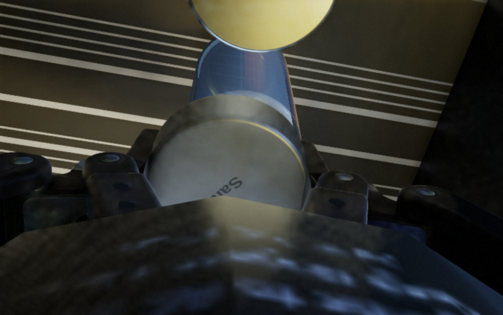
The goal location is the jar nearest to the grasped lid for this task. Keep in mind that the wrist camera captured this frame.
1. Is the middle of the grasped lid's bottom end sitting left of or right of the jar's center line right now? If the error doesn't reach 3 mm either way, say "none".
Left

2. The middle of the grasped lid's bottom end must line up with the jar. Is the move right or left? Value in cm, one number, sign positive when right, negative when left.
0.4

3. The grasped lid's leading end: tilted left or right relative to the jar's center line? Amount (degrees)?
0°

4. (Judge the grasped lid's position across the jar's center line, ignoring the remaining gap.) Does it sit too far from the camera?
No.

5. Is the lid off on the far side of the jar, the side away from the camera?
No
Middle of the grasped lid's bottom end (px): [228, 163]
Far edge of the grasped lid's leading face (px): [227, 222]
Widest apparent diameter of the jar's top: 117 px
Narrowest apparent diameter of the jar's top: 102 px
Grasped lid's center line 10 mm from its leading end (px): [227, 182]
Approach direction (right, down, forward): [-0.01, -0.51, 0.86]
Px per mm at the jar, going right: 2.8
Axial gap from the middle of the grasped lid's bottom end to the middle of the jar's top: 3.3 cm
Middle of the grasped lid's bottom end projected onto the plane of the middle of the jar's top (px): [230, 113]
